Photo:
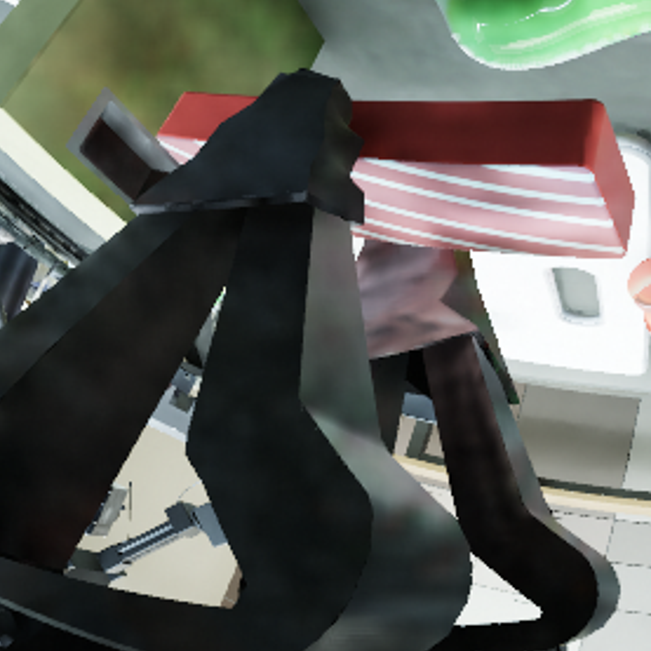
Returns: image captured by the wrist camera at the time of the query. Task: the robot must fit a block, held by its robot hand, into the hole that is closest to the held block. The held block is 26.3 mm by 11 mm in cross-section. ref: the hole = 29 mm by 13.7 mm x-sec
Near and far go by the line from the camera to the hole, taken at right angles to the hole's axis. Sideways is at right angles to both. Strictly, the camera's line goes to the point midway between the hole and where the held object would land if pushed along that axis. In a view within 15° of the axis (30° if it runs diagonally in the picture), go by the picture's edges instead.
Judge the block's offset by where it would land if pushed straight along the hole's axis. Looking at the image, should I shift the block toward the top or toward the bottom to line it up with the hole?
Shift it toward the bottom of the image.

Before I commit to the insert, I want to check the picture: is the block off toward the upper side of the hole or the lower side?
It's off toward the upper side in the picture.

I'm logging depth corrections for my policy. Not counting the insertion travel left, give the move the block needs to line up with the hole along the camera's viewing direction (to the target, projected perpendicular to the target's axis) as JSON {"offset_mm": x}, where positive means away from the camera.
{"offset_mm": 5.6}
